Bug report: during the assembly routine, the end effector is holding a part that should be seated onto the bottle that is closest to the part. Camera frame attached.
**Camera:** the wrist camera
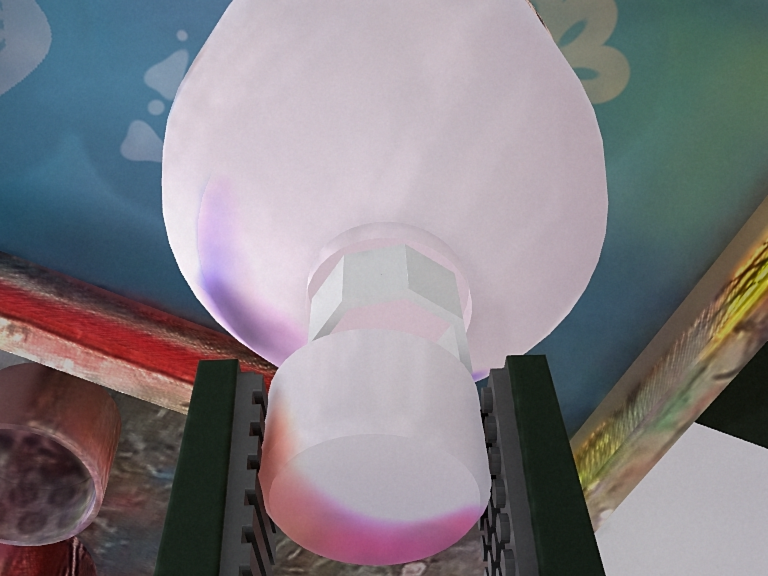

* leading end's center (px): x=374, y=406
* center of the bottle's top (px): x=391, y=359
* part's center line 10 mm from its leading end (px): x=375, y=464
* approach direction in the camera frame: [-0.02, -0.52, 0.86]
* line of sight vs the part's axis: 45°
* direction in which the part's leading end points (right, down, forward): [-0.03, -0.60, 0.80]
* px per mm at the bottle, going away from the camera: 6.1
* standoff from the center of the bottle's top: 5 mm
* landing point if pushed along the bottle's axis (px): x=373, y=382
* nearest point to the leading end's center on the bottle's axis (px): x=392, y=383
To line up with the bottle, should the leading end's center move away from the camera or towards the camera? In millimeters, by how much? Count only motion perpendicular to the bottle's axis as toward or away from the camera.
4 mm towards
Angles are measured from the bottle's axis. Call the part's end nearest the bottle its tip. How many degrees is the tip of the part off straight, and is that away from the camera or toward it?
6°, toward the camera
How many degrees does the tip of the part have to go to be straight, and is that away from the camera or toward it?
6°, away from the camera
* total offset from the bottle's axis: 4 mm
